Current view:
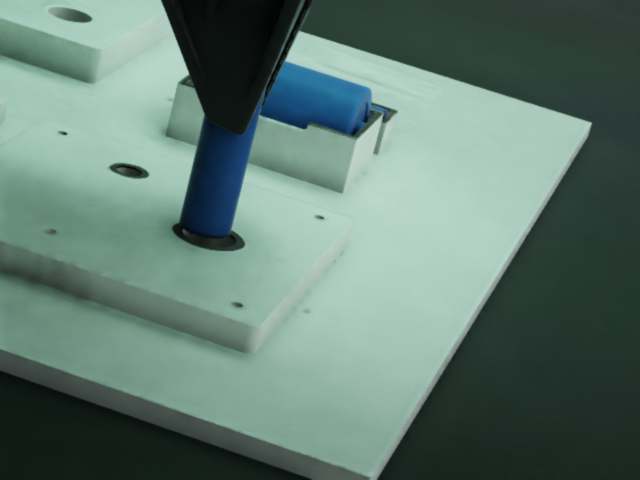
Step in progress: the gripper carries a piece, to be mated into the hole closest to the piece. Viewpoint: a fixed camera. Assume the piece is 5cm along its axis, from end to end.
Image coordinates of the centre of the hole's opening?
(209, 235)
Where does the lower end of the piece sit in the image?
(204, 228)
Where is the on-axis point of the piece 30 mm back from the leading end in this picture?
(226, 137)
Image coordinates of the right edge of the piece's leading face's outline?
(230, 234)
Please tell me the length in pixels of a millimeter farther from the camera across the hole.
1.2
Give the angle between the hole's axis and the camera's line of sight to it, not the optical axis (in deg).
69 deg
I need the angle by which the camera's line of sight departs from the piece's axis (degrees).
69 deg
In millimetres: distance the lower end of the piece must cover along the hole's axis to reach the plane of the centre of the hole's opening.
1.7 mm
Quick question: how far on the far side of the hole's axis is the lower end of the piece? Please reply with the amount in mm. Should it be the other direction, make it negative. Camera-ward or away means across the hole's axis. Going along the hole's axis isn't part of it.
0.5
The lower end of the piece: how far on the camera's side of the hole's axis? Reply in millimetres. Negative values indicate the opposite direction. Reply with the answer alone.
-0.5
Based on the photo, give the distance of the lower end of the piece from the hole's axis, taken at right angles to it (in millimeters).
2.0 mm
